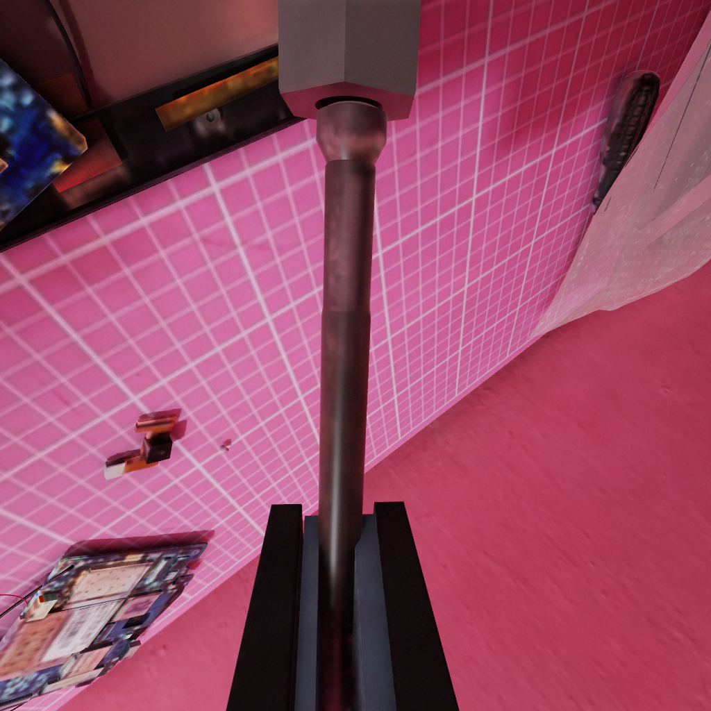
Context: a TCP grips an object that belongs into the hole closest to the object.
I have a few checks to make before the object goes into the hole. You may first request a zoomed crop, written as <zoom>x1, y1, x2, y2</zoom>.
<zoom>100, 0, 540, 440</zoom>
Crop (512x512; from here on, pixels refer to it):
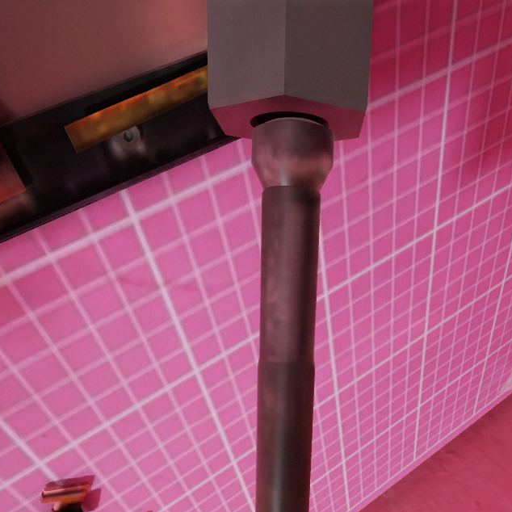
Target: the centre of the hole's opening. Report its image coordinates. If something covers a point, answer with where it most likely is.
[289, 124]
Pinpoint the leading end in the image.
[293, 126]
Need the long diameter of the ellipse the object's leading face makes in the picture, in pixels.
83
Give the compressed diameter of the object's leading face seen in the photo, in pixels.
26
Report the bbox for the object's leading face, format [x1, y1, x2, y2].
[251, 112, 334, 138]
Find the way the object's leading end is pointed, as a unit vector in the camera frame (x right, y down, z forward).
[0.03, -0.97, -0.23]
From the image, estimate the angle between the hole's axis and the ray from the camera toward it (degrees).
74.7
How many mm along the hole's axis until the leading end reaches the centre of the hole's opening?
2.7 mm
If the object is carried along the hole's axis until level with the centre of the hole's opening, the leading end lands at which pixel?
[294, 93]
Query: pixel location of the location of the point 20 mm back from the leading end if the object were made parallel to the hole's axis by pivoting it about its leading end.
[287, 344]
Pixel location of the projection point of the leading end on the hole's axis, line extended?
[289, 151]
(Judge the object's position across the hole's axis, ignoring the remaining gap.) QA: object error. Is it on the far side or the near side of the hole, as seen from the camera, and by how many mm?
Near side, 9.2 mm
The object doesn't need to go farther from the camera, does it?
Yes, it does.
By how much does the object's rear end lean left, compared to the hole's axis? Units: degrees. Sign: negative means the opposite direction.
0.1
